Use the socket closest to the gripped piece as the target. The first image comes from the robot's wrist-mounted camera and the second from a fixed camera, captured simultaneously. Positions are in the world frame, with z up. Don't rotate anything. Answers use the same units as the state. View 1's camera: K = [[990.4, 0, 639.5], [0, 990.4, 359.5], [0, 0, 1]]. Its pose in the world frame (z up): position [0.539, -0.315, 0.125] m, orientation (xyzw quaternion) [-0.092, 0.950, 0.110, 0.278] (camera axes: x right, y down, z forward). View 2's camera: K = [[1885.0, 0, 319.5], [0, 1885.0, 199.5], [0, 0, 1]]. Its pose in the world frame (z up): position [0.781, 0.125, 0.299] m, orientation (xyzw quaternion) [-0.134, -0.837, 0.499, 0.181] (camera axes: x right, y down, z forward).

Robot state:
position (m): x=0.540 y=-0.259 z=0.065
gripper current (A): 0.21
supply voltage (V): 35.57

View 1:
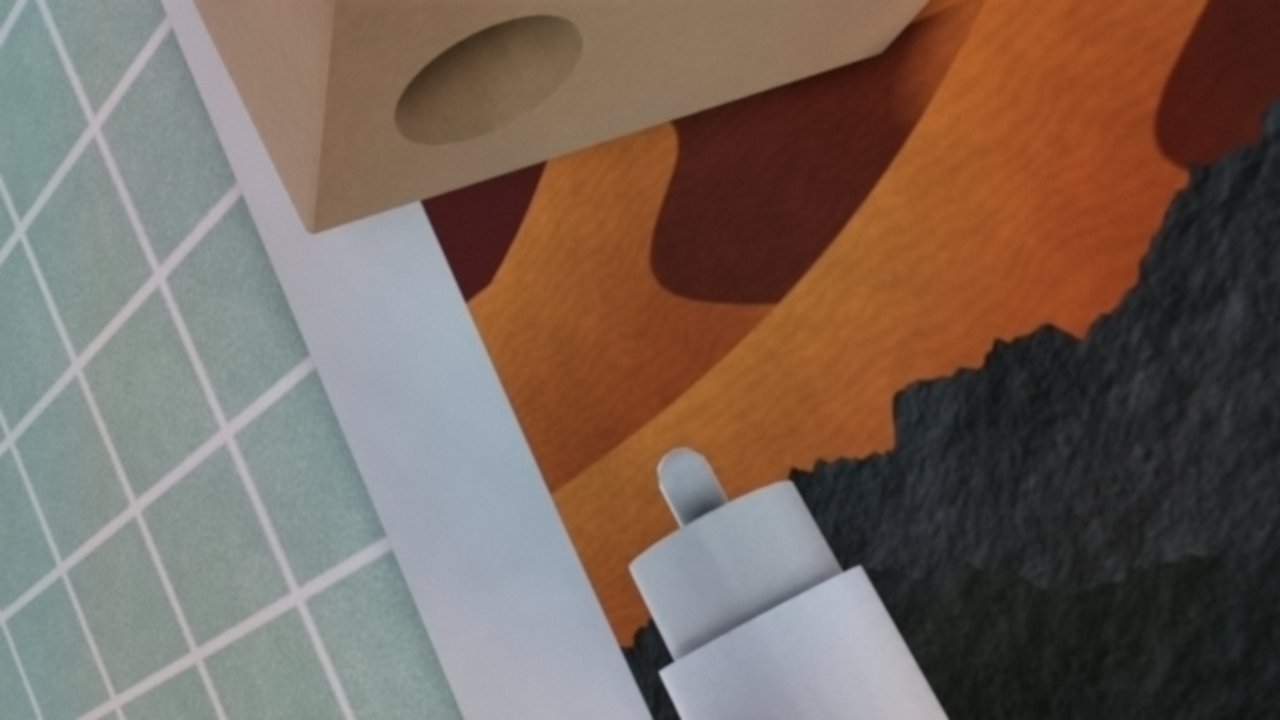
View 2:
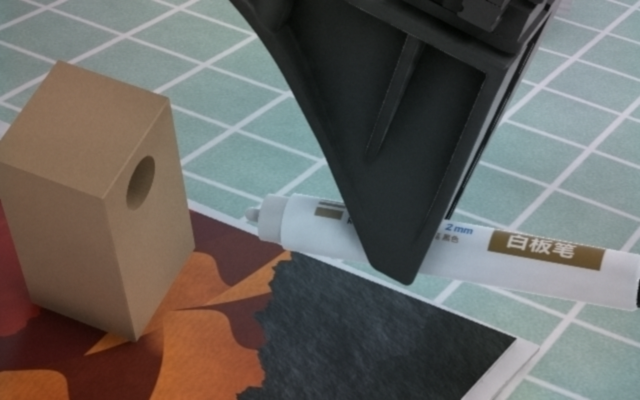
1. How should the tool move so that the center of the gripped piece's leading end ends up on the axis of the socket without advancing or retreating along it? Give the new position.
x=0.540 y=-0.259 z=0.063
